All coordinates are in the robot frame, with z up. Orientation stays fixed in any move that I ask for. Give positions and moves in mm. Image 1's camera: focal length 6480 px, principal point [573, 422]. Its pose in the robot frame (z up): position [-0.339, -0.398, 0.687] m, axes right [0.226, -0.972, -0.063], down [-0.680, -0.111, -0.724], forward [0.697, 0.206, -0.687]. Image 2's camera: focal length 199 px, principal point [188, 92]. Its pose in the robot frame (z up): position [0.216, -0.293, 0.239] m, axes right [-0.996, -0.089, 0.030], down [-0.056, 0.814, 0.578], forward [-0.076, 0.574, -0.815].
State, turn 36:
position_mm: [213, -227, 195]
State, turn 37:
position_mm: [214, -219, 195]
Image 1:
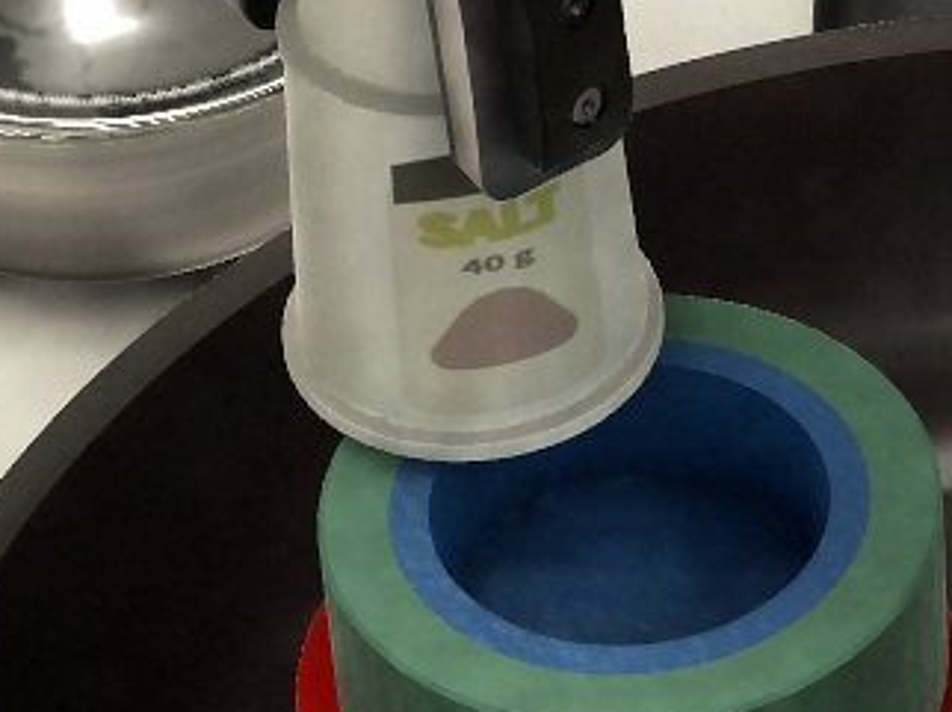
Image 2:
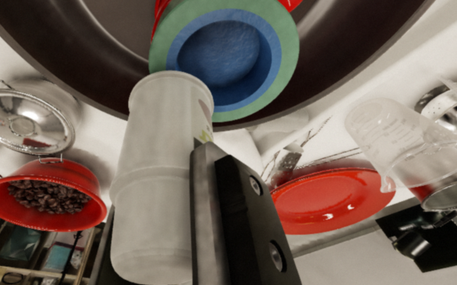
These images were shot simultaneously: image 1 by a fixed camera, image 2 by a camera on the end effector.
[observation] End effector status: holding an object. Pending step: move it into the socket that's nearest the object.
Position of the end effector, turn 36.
[213, -227, 195]
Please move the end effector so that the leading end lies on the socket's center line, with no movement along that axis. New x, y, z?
[189, -244, 195]
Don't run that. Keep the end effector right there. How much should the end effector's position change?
[0, 0, 0]
